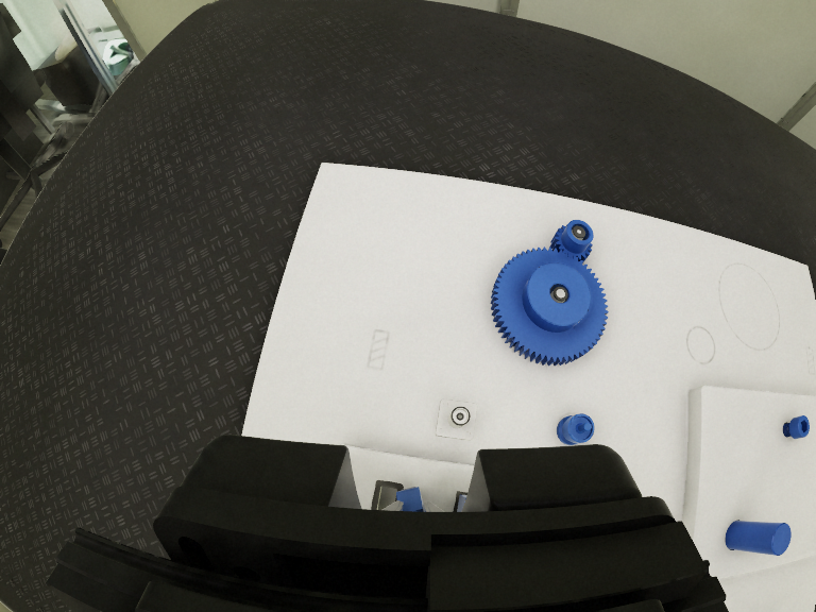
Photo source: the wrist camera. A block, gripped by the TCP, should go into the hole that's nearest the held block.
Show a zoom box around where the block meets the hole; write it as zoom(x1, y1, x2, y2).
zoom(350, 400, 500, 550)
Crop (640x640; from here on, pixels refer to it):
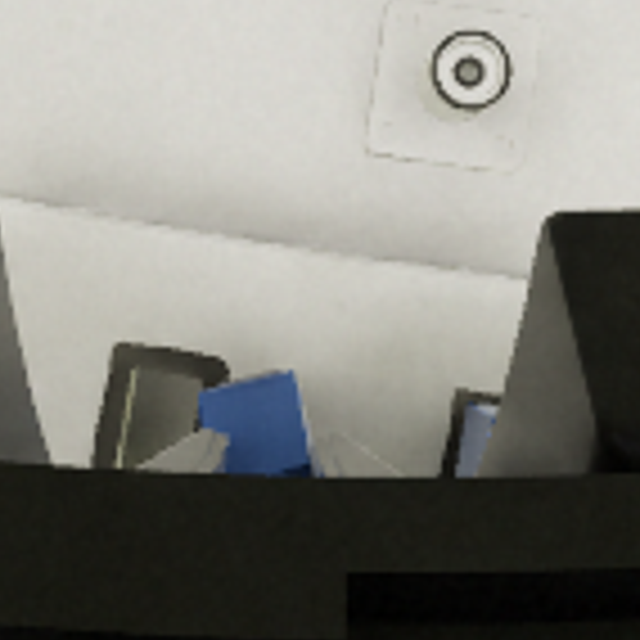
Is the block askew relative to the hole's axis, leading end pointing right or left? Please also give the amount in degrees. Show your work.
Leading end at (271, 458)
10 mm back along its center line: (272, 482)
If it were straight, that would be at (272, 469)
The difference has a component of 0.7 px left
At about 10.43 px/mm, that's 0.7 / 10.43 = 0.1 mm
Its tail end leans asin(0.1 / 10) = 1° that way, so its leading end points right
=> 1° right
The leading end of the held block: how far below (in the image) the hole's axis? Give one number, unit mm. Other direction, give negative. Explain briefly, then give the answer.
Leading end at (271, 458), hole at (152, 462)
Gap along the axis ≈ 1.3 mm
Pushed straight in, it lands at (271, 457)
Its miss has a component of 5.5 px up in the image
Scale that way ≈ 9.35 px/mm
Offset = 5.5 / 9.35 = 0.6 mm
=> -0.6
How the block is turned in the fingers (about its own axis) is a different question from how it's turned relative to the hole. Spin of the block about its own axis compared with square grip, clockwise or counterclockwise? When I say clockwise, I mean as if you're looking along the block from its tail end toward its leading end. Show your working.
Across its leading end, its midline runs from (240, 465) to (302, 451)
Square in the fingers, that would run from (239, 457) to (303, 459)
So it's rolled about 15° counterclockwise
=> Counterclockwise
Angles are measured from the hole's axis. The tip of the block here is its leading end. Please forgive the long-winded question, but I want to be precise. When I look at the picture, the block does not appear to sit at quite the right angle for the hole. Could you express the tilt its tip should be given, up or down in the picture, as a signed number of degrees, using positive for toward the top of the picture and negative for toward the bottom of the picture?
-7°
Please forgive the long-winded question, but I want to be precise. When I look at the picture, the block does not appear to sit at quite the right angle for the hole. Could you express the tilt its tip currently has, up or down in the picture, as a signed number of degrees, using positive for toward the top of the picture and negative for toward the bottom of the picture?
+7°
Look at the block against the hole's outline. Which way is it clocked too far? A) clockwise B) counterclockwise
B
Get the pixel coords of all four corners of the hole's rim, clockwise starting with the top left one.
(131, 366), (204, 378), (173, 557), (100, 544)
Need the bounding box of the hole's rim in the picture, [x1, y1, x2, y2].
[100, 366, 204, 557]
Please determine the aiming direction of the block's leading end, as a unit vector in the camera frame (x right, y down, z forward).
[0.01, 0.25, 0.97]
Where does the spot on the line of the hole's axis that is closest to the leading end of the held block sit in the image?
(151, 463)
